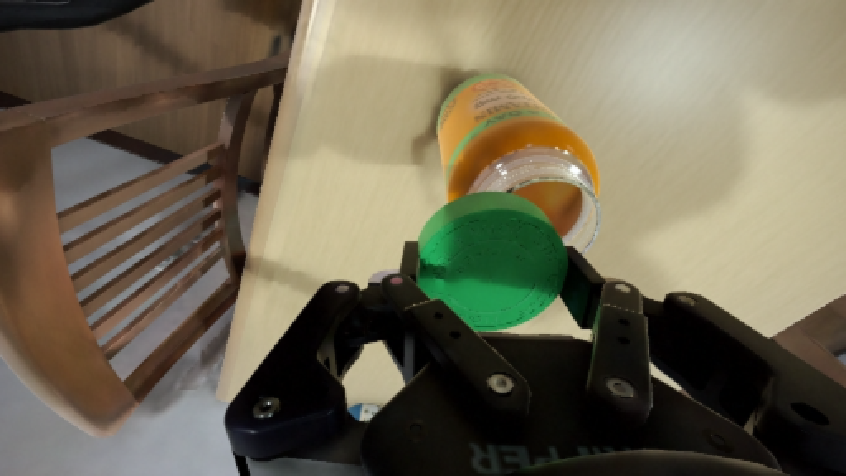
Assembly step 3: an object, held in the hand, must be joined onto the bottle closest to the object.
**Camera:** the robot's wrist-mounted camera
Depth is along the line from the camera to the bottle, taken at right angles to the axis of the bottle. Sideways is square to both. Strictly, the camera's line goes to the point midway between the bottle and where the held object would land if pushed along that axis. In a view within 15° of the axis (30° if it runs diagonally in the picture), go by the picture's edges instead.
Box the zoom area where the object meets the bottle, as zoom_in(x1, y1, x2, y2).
zoom_in(290, 0, 720, 430)
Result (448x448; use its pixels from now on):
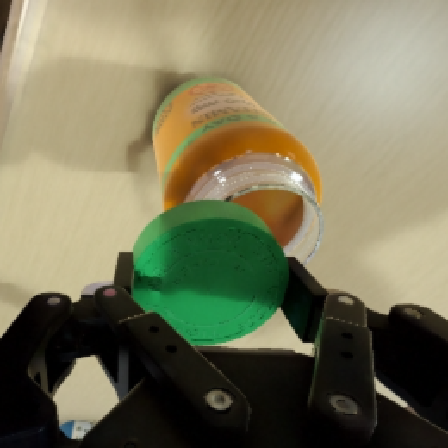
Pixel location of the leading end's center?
(202, 266)
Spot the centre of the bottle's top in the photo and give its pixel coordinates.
(258, 242)
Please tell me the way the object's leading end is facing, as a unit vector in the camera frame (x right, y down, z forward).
[0.00, -0.52, 0.86]
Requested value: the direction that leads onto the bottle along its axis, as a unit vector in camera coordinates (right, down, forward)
[-0.01, -0.58, 0.81]
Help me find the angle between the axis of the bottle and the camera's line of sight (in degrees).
39
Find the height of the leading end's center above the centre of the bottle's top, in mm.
7.6
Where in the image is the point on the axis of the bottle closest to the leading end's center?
(263, 252)
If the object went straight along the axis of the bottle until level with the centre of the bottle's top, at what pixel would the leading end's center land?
(199, 257)
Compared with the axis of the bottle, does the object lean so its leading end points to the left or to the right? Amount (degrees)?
1 degree left
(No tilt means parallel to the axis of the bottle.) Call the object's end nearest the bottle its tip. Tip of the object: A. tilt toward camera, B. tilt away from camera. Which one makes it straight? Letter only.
A
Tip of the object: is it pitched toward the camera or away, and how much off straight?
Away, 4°
